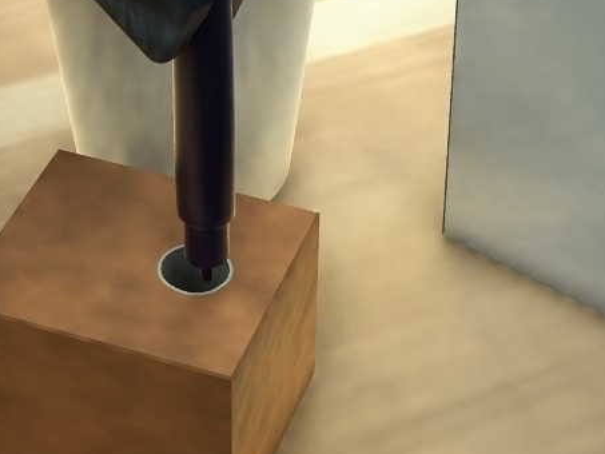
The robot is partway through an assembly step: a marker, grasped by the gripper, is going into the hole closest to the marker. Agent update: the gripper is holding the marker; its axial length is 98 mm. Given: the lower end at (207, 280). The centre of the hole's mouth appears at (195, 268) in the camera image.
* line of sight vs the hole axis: 47.4°
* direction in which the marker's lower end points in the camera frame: [0.01, 0.78, 0.62]
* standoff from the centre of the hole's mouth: 1.3 mm
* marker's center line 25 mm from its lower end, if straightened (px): (206, 189)
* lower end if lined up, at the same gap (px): (195, 264)
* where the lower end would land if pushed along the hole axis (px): (207, 285)

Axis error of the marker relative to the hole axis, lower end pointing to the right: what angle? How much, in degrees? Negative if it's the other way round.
+0.5

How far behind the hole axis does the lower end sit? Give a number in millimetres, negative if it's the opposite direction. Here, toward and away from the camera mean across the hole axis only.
-5.1

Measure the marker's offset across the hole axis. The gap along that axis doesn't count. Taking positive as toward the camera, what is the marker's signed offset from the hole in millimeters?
+5.1 mm
